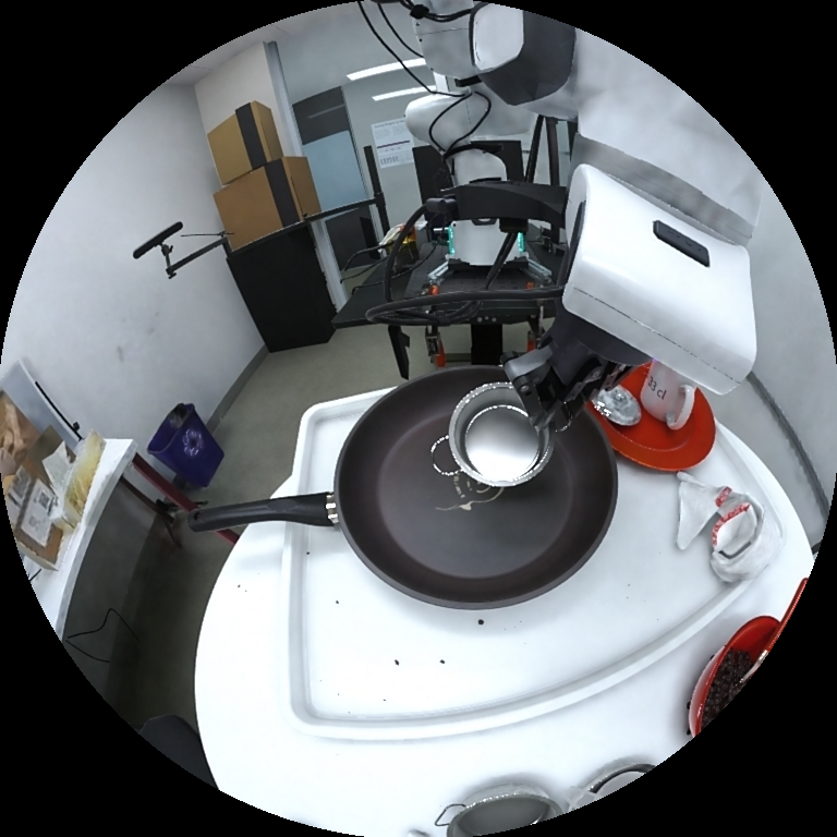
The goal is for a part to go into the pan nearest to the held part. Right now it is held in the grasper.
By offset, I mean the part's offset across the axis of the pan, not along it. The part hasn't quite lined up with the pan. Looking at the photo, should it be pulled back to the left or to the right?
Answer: It should be pulled back to the left.
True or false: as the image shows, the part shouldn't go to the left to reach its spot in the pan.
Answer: False
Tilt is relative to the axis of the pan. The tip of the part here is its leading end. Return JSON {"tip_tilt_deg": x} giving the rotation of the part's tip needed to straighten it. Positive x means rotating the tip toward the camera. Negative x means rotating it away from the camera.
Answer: {"tip_tilt_deg": 23}
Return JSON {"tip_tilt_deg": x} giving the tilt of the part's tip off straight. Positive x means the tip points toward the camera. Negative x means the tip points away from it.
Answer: {"tip_tilt_deg": -23}
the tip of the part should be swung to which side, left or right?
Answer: left
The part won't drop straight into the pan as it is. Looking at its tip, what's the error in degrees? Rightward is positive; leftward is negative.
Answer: +2°
